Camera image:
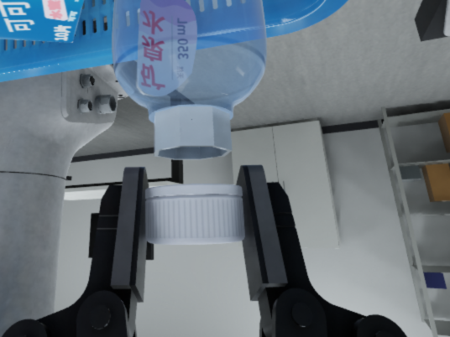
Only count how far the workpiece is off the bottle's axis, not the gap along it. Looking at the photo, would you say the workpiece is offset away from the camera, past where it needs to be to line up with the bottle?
Yes
